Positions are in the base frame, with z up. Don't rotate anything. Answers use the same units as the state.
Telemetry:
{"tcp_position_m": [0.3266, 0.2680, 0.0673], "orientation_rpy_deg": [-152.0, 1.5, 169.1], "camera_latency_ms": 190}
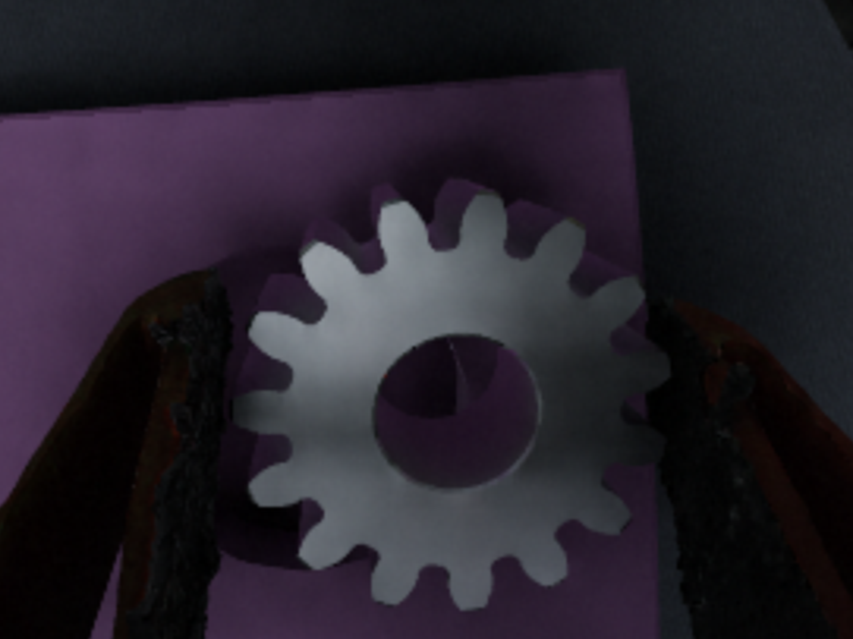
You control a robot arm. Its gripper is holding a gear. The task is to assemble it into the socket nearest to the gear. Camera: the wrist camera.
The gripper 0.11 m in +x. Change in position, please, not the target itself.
[0.1100, 0.0000, 0.0000]
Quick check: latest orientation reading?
[-152.0, 1.5, 169.1]
